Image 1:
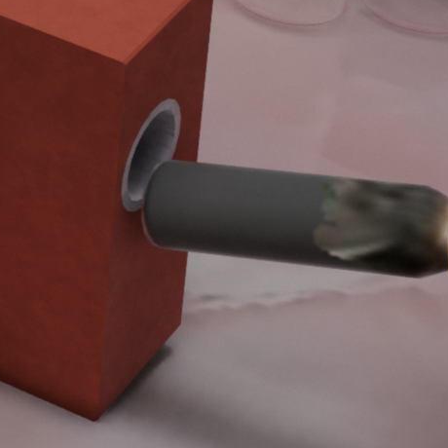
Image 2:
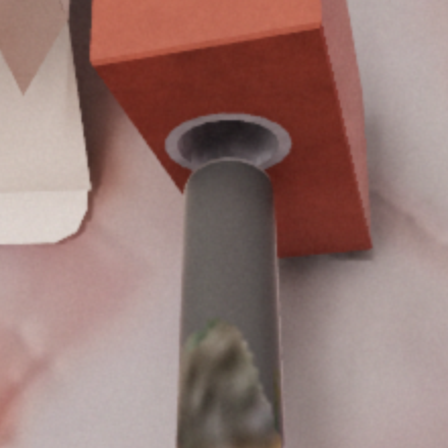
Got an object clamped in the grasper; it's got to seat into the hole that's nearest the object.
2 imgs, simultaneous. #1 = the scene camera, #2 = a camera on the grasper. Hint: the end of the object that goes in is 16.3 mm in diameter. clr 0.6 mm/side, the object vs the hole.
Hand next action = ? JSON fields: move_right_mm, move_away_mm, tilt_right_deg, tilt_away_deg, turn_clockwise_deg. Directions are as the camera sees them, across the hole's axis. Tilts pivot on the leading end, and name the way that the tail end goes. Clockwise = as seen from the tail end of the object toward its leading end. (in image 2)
{"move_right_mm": -0.1, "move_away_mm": -8.4, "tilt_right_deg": 0, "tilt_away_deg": 16, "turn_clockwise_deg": 0}
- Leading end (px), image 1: (160, 203)
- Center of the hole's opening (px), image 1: (151, 155)
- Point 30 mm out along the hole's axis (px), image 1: (298, 213)
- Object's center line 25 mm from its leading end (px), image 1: (285, 217)
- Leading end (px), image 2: (228, 187)
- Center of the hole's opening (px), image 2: (228, 146)
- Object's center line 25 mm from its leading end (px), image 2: (229, 301)
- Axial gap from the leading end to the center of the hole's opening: 3.7 mm
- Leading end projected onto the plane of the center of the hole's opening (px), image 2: (228, 169)
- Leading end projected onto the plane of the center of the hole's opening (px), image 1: (143, 196)
